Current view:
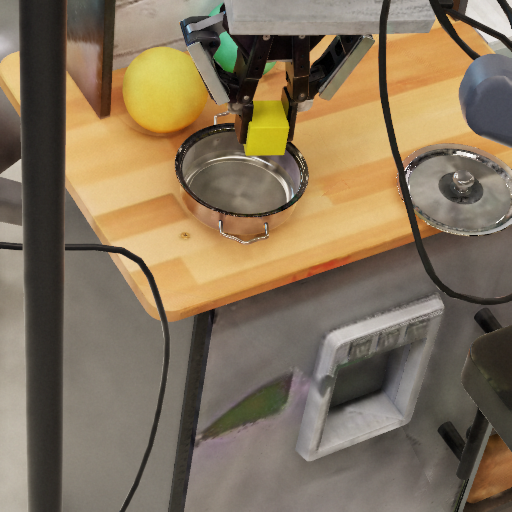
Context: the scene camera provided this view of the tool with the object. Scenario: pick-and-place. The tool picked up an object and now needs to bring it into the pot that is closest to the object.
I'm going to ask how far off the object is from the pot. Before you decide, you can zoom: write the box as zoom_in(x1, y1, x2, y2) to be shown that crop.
zoom_in(90, 30, 380, 320)
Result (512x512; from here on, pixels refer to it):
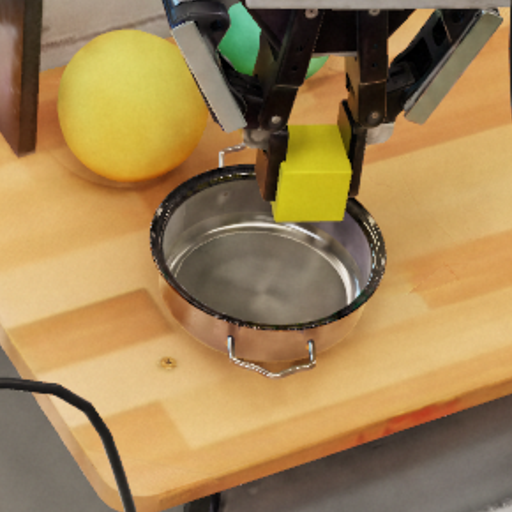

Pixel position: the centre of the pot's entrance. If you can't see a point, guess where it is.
[268, 244]

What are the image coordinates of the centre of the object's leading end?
[303, 198]

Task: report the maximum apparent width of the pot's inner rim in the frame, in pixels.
229 px

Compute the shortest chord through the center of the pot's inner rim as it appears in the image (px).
158 px

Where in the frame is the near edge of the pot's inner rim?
[255, 325]

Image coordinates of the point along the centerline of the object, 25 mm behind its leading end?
[311, 154]

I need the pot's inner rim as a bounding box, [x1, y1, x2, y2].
[154, 166, 381, 326]

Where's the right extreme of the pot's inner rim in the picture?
[382, 262]

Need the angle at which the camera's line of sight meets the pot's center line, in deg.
46 deg

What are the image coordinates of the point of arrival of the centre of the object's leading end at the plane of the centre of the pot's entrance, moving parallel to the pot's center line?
[298, 230]

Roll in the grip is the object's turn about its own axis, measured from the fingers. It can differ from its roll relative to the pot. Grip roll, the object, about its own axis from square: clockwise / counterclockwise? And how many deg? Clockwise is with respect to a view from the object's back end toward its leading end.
clockwise, 3 deg

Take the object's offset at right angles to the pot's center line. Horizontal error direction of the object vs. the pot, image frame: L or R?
R

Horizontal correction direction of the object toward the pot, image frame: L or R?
L

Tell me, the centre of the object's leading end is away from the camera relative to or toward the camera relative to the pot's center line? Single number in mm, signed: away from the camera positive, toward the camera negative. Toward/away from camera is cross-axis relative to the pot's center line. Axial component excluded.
+12

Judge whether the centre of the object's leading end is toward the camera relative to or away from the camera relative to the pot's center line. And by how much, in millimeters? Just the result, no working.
away, 12 mm

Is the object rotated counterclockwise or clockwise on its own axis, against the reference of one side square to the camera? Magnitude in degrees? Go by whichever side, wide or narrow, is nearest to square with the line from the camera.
counterclockwise, 15 deg
